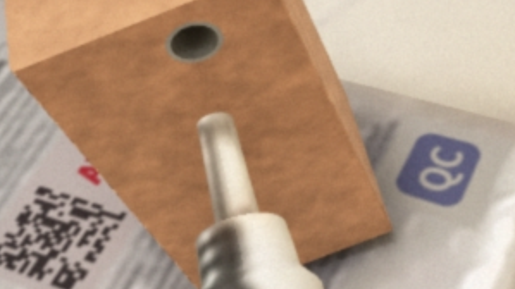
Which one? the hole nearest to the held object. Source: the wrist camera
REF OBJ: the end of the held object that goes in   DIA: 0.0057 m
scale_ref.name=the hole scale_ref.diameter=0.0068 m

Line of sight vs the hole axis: 46 deg
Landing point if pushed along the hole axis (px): (201, 62)
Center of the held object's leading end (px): (214, 122)
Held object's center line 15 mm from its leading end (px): (237, 219)
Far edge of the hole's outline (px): (198, 58)
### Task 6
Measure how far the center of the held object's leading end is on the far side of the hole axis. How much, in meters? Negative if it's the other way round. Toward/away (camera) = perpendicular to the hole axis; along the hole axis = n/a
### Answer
0.0044
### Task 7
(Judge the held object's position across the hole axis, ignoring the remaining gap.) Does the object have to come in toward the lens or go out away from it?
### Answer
in
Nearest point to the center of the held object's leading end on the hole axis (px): (208, 102)
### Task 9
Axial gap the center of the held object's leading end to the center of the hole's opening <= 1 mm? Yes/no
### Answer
No
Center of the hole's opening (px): (194, 42)
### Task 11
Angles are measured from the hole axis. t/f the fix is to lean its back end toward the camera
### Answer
true
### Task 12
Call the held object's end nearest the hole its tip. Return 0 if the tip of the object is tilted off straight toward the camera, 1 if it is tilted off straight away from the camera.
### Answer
0
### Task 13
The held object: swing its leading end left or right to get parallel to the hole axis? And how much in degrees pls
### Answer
0 deg
